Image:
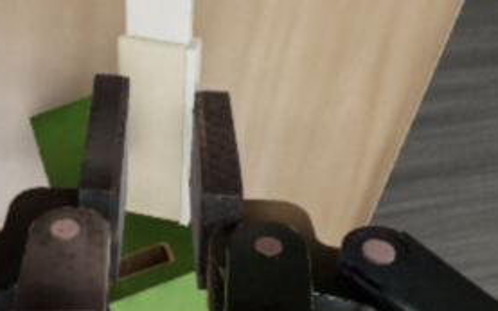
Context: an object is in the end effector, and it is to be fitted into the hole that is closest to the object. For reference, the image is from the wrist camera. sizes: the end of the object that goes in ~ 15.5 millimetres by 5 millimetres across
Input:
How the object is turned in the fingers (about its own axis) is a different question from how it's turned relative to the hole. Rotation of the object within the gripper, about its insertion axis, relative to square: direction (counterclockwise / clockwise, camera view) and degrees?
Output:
clockwise, 15°
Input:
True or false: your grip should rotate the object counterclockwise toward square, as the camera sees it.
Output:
True
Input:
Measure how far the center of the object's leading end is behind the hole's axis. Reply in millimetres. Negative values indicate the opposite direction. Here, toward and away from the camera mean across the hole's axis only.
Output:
-4.0
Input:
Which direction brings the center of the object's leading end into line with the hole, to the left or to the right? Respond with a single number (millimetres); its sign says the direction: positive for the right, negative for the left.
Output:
-8.5
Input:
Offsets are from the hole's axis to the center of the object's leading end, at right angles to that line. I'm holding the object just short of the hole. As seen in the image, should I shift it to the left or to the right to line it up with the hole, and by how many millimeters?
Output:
To the left, 8.5 mm
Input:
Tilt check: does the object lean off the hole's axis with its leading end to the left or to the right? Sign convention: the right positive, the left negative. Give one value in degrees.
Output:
-13
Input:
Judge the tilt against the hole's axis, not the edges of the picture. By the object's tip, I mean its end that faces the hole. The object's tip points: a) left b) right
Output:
a
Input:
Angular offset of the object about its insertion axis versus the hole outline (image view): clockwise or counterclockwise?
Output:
clockwise
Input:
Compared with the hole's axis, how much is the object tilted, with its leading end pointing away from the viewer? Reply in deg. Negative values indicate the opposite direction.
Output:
-2
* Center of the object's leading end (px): x=156, y=212
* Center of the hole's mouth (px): x=134, y=264
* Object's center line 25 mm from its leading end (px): x=157, y=118
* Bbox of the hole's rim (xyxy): [99, 244, 168, 281]
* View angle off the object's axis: 48°
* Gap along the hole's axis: 18.4 mm
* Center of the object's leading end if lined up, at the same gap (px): x=115, y=212
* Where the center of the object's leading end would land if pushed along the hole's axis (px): x=172, y=264
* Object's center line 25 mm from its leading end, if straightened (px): x=129, y=128
